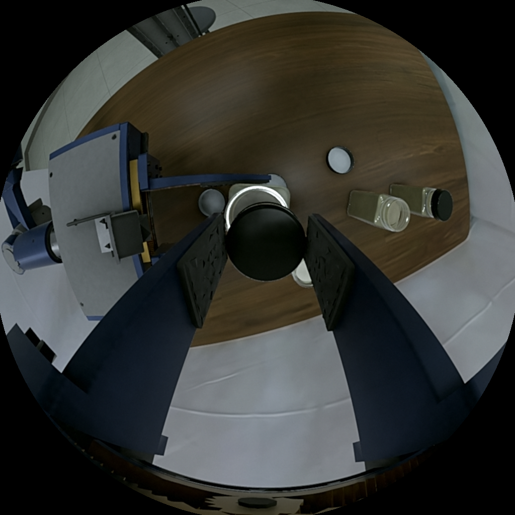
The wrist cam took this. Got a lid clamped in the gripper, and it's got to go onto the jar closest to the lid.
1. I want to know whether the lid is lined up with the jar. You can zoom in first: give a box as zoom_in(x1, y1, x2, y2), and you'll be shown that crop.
zoom_in(160, 130, 340, 310)
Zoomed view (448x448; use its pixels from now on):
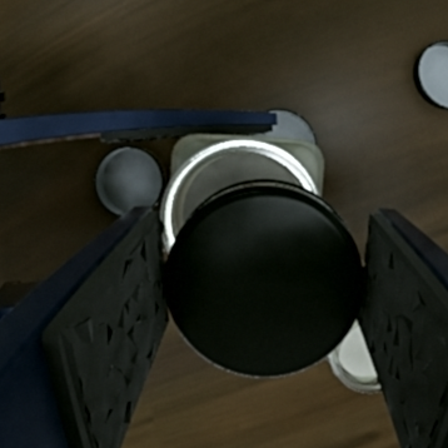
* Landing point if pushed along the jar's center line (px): (264, 269)
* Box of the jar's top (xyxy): [162, 143, 321, 299]

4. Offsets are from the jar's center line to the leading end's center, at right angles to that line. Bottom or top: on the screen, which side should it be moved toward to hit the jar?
top

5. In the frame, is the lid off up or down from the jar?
down
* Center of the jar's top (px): (240, 223)

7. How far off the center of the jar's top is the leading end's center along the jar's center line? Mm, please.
Unclear when looking along the axis: roughly 0 to 6 mm. A look from the side would help.
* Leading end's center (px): (264, 272)
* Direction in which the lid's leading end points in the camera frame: [0.06, -0.35, 0.94]
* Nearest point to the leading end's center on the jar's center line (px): (239, 226)

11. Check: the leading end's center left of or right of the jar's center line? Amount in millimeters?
Right, 5.5 mm
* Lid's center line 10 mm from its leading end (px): (264, 285)

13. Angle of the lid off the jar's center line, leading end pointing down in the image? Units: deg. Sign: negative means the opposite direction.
1
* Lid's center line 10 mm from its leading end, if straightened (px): (264, 286)
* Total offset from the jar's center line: 11.7 mm
